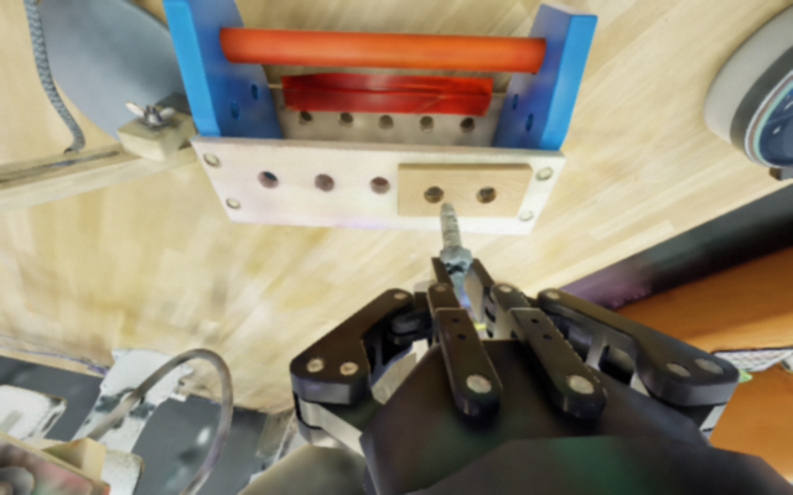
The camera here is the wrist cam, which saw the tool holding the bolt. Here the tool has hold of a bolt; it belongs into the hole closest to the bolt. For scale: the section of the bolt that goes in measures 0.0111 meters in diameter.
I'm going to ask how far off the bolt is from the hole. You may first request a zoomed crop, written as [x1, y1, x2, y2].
[380, 140, 510, 270]
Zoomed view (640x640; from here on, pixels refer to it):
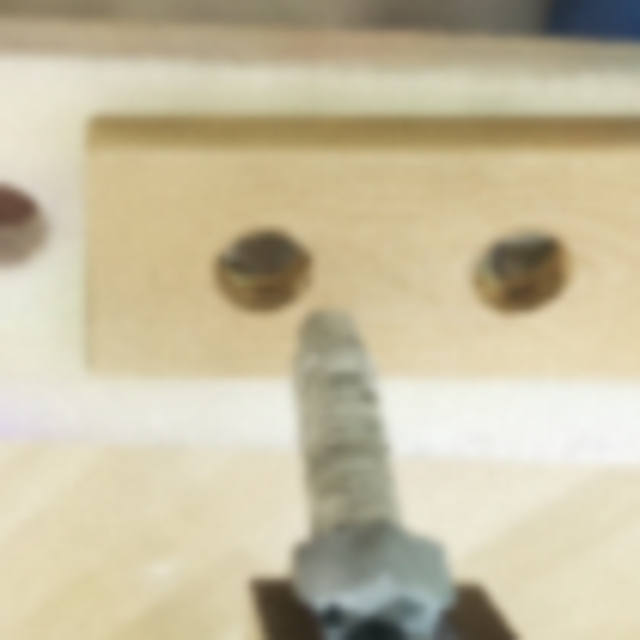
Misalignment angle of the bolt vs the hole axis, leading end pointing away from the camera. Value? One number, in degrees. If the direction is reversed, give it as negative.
-6.3
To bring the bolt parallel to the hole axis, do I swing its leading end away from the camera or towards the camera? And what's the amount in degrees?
6.3° away
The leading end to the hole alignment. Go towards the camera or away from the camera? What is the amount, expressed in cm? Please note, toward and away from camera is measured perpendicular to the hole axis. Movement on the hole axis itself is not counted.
0.46 cm towards
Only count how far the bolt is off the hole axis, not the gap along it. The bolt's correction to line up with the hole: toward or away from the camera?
Toward
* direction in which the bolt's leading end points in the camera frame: [0.01, -0.79, 0.61]
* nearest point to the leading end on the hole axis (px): (266, 309)
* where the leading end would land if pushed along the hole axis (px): (321, 291)
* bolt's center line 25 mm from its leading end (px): (346, 464)
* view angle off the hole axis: 36.0°
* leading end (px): (326, 327)
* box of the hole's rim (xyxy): [215, 232, 310, 311]
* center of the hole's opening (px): (263, 273)
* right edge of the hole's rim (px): (311, 266)
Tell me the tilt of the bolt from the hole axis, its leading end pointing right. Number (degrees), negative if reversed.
-0.3
